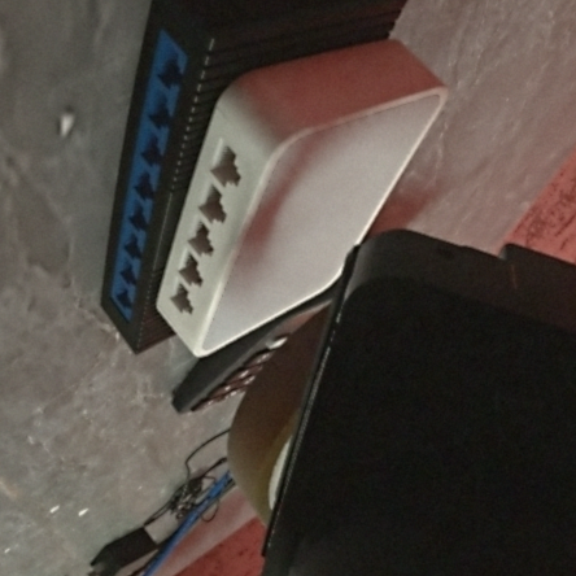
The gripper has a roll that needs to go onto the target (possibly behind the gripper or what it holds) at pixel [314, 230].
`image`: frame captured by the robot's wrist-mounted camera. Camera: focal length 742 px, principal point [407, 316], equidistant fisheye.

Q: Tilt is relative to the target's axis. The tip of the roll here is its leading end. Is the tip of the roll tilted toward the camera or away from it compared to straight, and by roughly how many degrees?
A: Away from the camera, 21.9°
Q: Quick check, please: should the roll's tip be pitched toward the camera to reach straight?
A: Yes
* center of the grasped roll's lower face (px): [369, 392]
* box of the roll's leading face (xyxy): [226, 261, 491, 501]
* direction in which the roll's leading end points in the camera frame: [-0.59, -0.61, 0.53]
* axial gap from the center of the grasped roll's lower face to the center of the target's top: 47.7 mm
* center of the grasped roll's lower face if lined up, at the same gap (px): [419, 349]
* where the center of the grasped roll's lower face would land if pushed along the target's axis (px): [266, 271]
